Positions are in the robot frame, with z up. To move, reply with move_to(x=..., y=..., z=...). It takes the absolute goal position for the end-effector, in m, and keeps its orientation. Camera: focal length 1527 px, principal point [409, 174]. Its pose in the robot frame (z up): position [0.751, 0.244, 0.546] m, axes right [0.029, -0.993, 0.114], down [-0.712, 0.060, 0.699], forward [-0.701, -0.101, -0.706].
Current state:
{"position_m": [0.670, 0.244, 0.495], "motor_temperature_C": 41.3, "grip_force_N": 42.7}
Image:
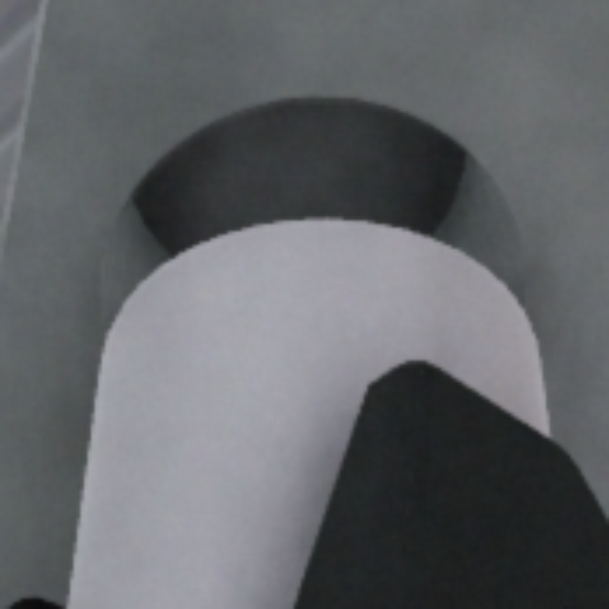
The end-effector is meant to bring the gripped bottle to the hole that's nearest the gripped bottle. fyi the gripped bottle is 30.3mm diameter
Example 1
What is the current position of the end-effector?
[0.670, 0.244, 0.495]
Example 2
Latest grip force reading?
42.7 N
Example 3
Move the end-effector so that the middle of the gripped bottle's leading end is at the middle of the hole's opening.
move_to(x=0.666, y=0.244, z=0.486)
